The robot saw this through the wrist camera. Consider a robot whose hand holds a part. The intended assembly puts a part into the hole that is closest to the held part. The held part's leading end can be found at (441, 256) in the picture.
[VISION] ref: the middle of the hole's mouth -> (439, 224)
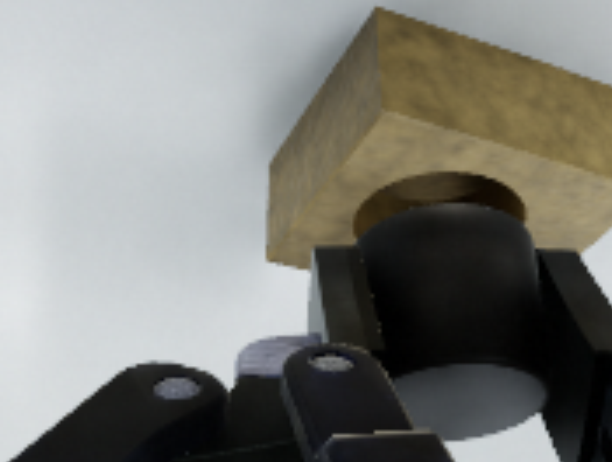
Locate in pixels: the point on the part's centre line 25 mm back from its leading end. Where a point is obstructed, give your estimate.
(453, 398)
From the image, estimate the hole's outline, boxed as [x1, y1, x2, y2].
[353, 171, 526, 269]
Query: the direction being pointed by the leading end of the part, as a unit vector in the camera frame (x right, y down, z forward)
[0.02, -0.83, 0.56]
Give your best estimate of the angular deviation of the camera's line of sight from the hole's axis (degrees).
57°
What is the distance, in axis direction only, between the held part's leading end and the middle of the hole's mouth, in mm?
15.5 mm
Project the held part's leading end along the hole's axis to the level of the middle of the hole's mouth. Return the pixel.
(435, 178)
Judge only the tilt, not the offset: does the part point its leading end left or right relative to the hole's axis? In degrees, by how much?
Left, 1°
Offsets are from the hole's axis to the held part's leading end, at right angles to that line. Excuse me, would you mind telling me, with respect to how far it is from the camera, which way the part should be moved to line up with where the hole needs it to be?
Farther from the camera
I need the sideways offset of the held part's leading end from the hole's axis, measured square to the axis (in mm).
14.1 mm
